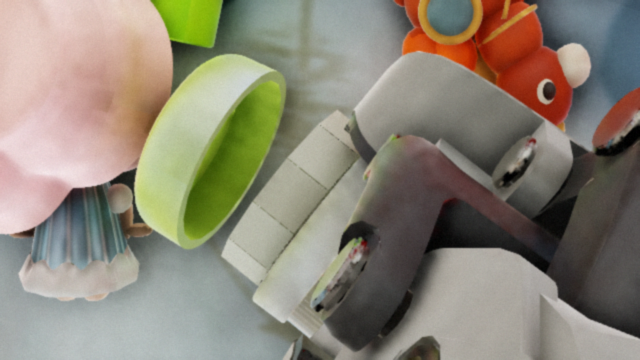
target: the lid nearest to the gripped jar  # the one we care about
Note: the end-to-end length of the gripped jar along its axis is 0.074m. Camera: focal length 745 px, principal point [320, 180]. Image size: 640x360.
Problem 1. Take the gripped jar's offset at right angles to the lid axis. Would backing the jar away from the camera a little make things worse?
No
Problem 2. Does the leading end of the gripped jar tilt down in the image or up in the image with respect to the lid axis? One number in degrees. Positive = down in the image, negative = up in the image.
-10
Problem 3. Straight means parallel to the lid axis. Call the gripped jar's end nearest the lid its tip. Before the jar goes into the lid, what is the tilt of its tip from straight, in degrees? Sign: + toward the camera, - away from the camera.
+6°
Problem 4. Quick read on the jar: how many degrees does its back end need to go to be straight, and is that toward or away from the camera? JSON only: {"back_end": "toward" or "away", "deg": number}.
{"back_end": "toward", "deg": 6}
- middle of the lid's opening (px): [235, 161]
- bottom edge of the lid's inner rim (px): [192, 240]
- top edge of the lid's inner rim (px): [277, 83]
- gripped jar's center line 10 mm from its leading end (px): [321, 215]
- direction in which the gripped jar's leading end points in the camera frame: [-0.78, -0.62, 0.08]
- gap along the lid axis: 14.0 mm
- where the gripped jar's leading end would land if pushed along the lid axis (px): [222, 151]
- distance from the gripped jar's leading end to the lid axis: 10.7 mm
